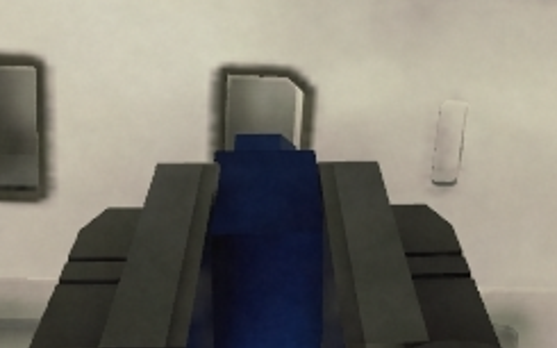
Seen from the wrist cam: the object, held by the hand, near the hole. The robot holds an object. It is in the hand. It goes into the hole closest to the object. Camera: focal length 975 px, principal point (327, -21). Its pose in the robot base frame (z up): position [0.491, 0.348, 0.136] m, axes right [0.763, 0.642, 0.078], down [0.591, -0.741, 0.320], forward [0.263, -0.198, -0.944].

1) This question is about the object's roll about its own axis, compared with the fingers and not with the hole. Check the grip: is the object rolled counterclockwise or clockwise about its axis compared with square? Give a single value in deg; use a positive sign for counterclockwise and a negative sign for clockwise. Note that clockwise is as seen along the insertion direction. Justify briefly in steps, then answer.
Across its leading end, its midline runs from (236, 191) to (297, 189)
Square in the fingers, that would run from (236, 191) to (297, 190)
So it's rolled about 1° counterclockwise
Answer: 1
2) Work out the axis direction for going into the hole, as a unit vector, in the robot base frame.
[0.00, 0.00, -1.00]
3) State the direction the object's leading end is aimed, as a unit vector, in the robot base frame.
[0.01, 0.01, -1.00]
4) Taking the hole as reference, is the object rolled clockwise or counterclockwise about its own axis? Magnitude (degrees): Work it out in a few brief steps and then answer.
Across its leading end, its midline runs from (236, 191) to (297, 189)
Matched to the hole, that would run from (236, 190) to (297, 191)
So it's rolled about 4° counterclockwise
Answer: 4° counterclockwise
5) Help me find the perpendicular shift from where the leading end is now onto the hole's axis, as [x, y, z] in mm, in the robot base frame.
[1.5, -2.1, 0.0]
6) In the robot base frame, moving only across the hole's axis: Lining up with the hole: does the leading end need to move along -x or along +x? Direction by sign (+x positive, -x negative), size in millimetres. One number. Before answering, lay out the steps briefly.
Move right ≈ -0.3 mm, along [0.76, 0.65, 0.00]
Move to the far side ≈ 2.5 mm, along [0.65, -0.76, 0.00]
x: -0.3 × 0.76 + 2.5 × 0.65 = 1.4 mm
Answer: 1.4
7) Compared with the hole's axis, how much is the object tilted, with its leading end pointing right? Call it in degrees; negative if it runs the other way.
1
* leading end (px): (266, 190)
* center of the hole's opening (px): (263, 138)
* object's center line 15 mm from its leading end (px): (267, 259)
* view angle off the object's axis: 31°
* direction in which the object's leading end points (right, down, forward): [-0.07, -0.32, 0.95]
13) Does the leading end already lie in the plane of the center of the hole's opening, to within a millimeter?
no
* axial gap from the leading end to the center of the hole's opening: 19.3 mm
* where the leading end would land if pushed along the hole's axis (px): (264, 122)
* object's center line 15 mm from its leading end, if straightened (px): (269, 259)
